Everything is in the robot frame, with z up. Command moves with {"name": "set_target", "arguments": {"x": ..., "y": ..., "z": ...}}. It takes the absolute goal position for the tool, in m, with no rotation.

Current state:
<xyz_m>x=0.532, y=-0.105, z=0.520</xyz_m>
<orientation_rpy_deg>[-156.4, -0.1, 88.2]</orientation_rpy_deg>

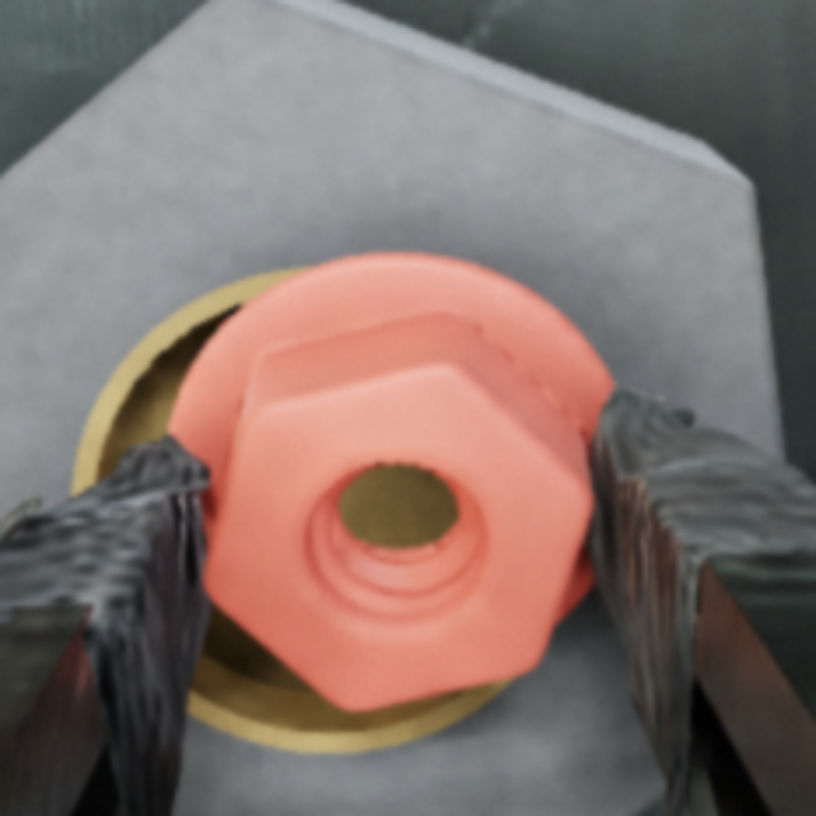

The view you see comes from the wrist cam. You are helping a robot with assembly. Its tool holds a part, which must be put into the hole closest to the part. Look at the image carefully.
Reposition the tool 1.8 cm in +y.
{"name": "set_target", "arguments": {"x": 0.532, "y": -0.087, "z": 0.520}}
